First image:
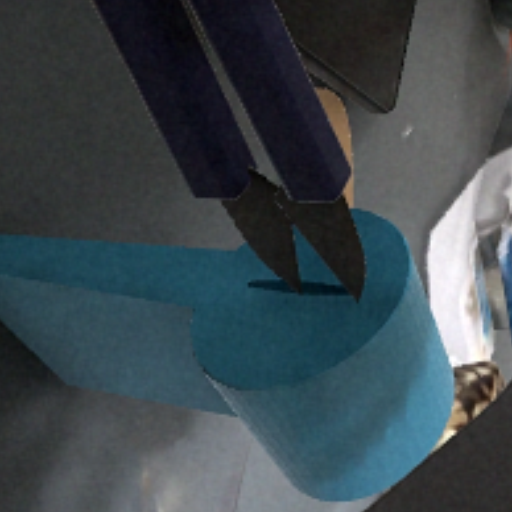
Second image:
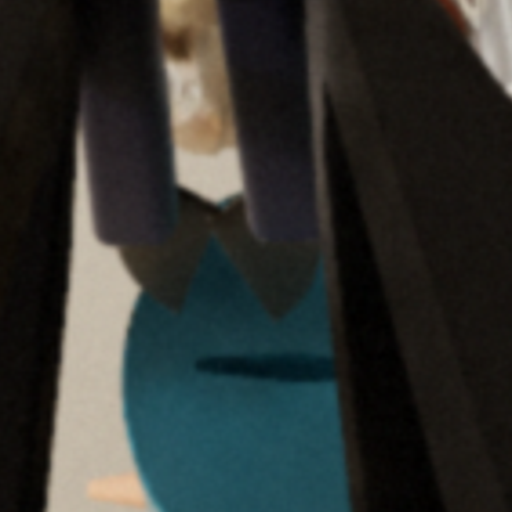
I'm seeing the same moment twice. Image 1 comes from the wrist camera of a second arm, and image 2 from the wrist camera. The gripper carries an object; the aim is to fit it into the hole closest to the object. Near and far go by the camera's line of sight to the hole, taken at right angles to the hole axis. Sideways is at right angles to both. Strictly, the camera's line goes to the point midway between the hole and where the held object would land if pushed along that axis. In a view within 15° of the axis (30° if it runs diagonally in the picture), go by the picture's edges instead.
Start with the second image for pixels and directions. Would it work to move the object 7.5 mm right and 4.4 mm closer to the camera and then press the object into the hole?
Yes. It's already straight, so go ahead.
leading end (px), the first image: [330, 299]
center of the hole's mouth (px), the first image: [304, 287]
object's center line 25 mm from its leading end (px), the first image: [289, 214]
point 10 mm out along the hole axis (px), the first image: [288, 257]
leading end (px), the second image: [226, 319]
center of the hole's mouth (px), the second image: [295, 367]
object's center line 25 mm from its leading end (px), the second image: [216, 235]
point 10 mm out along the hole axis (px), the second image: [294, 336]
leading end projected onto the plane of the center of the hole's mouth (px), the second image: [227, 328]
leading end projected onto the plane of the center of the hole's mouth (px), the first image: [334, 308]
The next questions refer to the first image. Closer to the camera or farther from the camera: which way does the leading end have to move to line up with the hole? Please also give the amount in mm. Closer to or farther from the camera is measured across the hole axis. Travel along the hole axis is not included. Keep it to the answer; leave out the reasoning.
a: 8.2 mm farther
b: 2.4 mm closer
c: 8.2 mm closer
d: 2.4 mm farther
a
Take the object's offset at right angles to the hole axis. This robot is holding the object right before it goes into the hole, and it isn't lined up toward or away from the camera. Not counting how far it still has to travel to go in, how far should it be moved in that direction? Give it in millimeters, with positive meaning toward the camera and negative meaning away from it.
-8.2 mm
